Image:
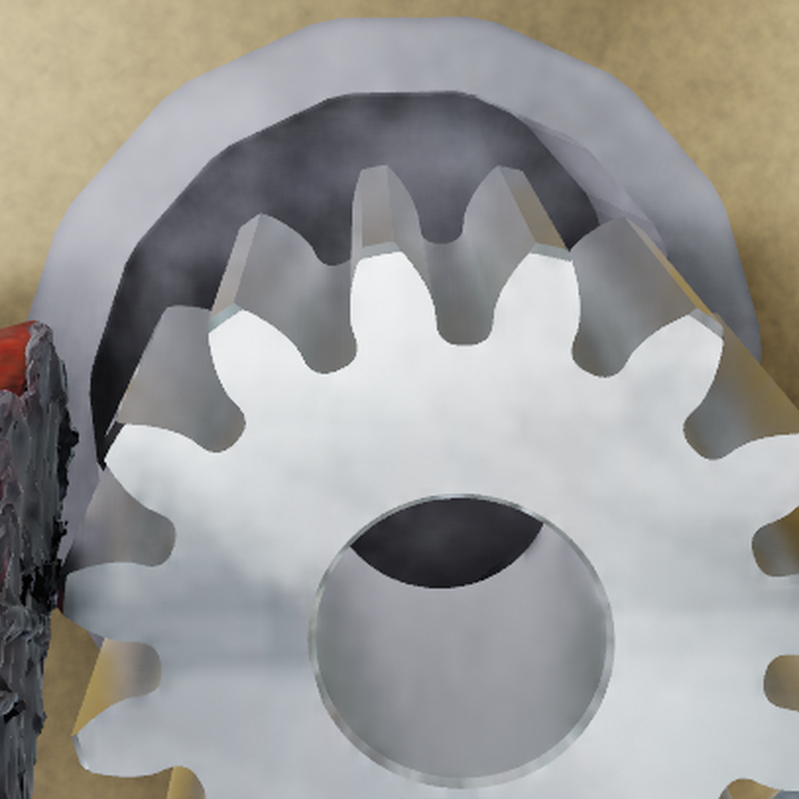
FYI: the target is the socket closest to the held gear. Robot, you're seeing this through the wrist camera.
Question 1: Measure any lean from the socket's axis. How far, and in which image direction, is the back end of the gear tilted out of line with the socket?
13° to the left

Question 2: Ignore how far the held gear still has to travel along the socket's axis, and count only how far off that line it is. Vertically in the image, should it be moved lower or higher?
Higher

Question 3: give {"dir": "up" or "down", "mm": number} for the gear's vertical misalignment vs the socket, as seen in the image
{"dir": "down", "mm": 4}
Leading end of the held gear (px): (438, 476)
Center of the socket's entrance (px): (401, 397)
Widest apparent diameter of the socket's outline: 622 px
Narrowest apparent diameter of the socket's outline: 582 px
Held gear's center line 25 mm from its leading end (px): (460, 639)
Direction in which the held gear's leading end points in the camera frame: [0.04, -0.09, 1.00]
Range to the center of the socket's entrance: 12.2 cm
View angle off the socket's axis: 22 deg
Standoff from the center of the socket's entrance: 6 mm
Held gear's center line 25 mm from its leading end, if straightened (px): (567, 632)
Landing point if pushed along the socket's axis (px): (417, 450)
